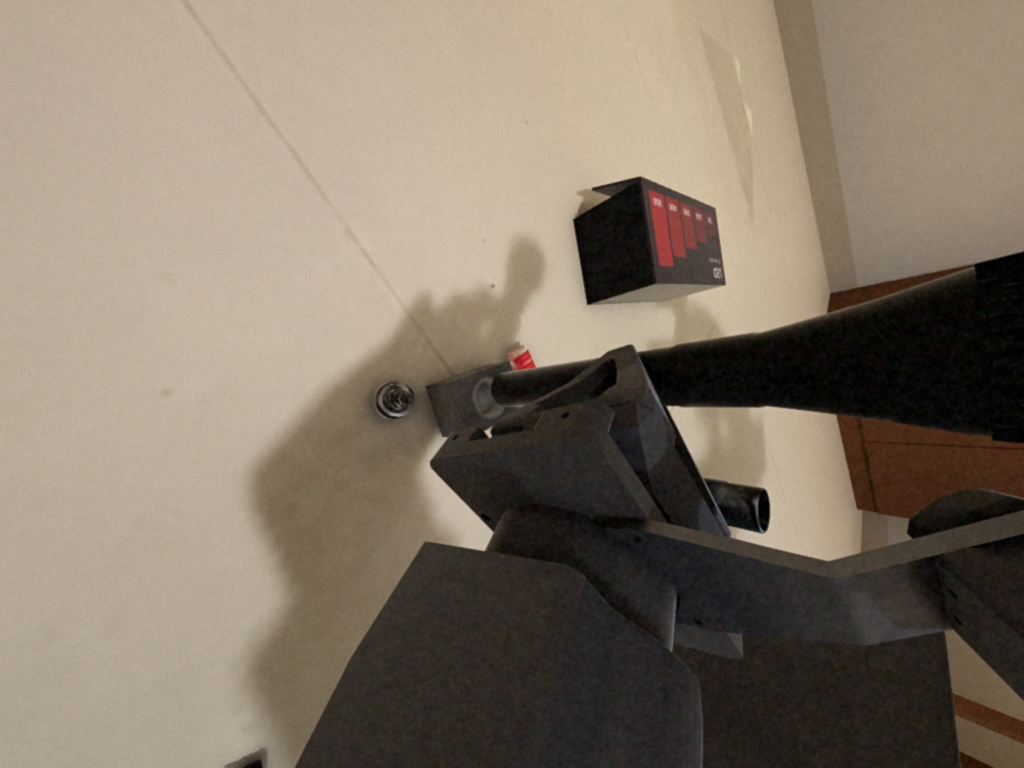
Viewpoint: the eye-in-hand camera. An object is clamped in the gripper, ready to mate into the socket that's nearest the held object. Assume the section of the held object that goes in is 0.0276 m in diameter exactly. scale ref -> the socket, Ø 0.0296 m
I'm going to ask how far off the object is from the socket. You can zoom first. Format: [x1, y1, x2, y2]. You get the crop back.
[440, 320, 580, 460]
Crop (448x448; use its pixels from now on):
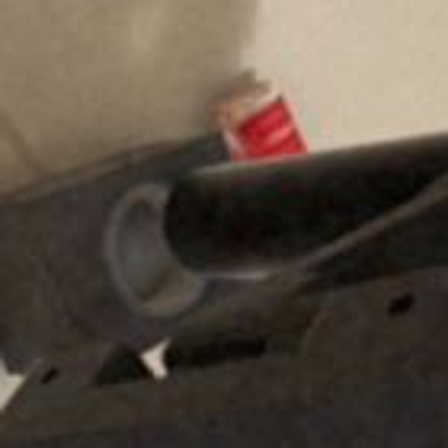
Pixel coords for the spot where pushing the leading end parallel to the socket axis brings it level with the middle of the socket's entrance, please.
[199, 223]
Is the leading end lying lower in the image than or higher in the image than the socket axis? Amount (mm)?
Higher, 5.9 mm
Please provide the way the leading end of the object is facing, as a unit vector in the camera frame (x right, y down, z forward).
[-0.58, 0.06, 0.81]
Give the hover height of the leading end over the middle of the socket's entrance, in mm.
3.8 mm
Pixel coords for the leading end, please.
[208, 222]
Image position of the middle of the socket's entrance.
[160, 249]
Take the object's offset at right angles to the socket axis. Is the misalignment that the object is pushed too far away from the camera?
Yes
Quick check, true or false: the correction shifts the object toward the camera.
True
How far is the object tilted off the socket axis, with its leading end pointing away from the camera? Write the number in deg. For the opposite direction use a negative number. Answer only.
4
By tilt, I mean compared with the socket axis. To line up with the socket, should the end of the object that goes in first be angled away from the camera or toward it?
toward
